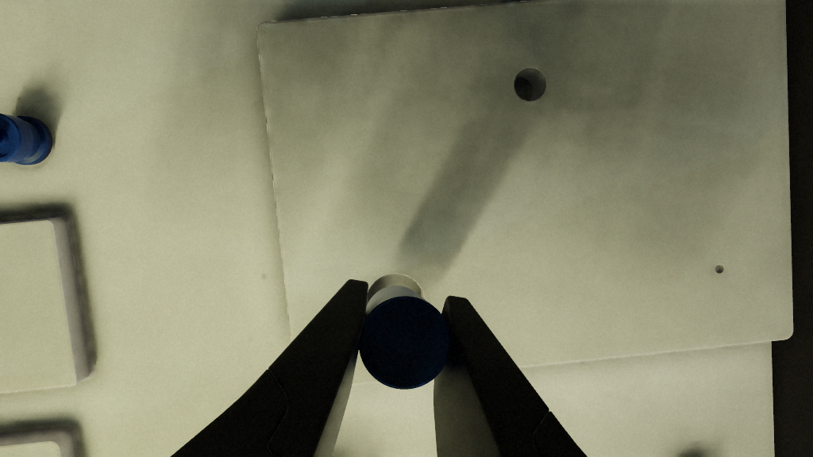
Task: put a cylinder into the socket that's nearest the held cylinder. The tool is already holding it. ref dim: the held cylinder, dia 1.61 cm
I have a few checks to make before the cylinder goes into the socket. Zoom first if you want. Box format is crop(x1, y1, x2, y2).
crop(310, 220, 530, 440)
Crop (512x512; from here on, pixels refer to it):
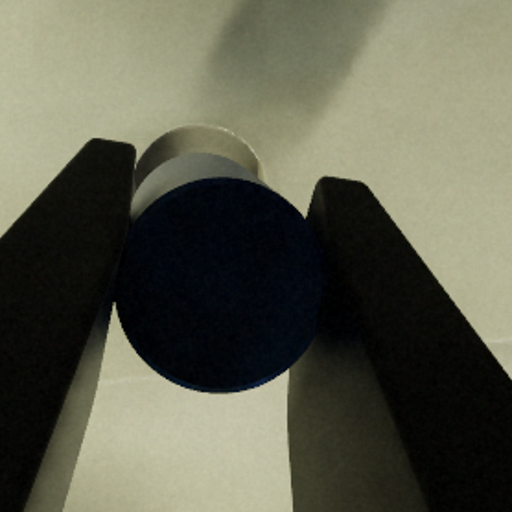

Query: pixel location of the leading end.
[200, 225]

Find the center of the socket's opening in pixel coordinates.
[198, 191]

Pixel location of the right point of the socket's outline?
[266, 190]

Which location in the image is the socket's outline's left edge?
[130, 192]

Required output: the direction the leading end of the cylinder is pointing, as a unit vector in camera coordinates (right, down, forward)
[-0.05, 0.06, 1.00]

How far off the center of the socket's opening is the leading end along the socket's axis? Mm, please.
Can't tell exactly when looking along the axis: roughly 3 to 21 mm. A side view would help.

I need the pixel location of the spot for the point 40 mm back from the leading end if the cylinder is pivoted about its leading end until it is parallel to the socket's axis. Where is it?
[214, 346]

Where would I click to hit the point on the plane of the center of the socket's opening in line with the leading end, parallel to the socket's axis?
[196, 190]

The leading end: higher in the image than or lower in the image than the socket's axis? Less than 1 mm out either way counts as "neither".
neither

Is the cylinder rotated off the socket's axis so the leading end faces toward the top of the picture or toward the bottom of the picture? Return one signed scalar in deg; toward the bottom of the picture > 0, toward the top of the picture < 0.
9

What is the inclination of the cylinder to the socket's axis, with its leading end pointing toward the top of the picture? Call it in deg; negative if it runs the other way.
-9
